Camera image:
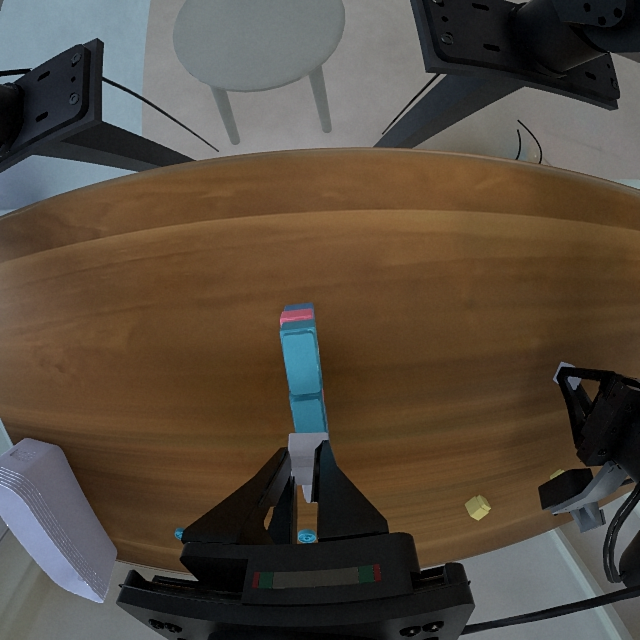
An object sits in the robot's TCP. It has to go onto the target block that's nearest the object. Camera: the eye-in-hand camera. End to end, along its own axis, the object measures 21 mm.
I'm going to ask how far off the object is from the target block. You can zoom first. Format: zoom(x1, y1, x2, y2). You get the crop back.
zoom(210, 330, 380, 500)
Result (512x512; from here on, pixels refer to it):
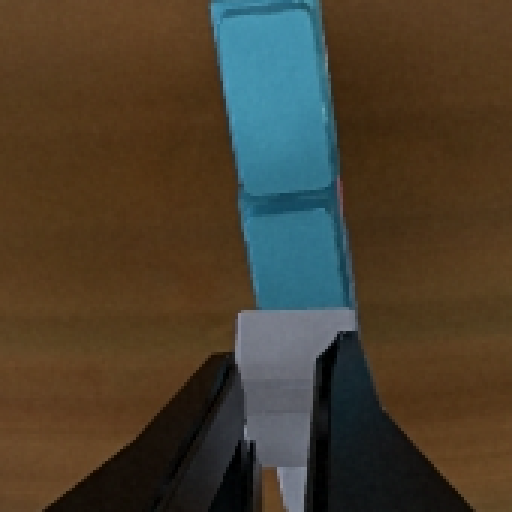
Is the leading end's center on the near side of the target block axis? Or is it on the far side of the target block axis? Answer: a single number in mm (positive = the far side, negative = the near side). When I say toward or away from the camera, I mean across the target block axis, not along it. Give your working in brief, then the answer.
Leading end at (299, 344), target block at (299, 289)
Gap along the axis ≈ 27.8 mm
Pushed straight on, it lands at (298, 257)
Its miss has a component of 31.2 px to the near side
Scale that way ≈ 3.97 px/mm
Offset = 31.2 / 3.97 = 7.9 mm
Final answer: -7.9
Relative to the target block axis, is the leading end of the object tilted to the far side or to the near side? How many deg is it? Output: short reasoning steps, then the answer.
If it were straight, the object would be seen about 39° from end-on
It's seen about 52° from end-on
Its rear end leans 52 - 39 = 13° to the far side, so its leading end points to the near side
Final answer: Near side, 13 degrees
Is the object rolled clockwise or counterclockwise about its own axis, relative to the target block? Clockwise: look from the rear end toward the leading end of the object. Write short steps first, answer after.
Across its leading end, its midline runs from (242, 345) to (355, 342)
Matched to the target block, that would run from (243, 348) to (355, 340)
So it's rolled about 4° clockwise
Final answer: Clockwise
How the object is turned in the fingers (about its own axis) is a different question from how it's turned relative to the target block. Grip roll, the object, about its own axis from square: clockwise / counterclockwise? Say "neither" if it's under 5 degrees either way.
Clockwise
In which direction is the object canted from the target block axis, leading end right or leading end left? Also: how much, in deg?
Right, 1 degree
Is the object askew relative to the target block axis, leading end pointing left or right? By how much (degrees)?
Right, 1 degree
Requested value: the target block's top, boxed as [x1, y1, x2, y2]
[243, 207, 351, 361]
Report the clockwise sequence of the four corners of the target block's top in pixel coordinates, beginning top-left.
(243, 217), (332, 207), (351, 353), (270, 361)
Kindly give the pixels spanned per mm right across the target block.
4.9
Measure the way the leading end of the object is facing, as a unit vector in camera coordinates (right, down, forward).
[-0.02, -0.50, 0.86]
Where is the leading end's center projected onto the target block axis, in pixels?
(300, 377)
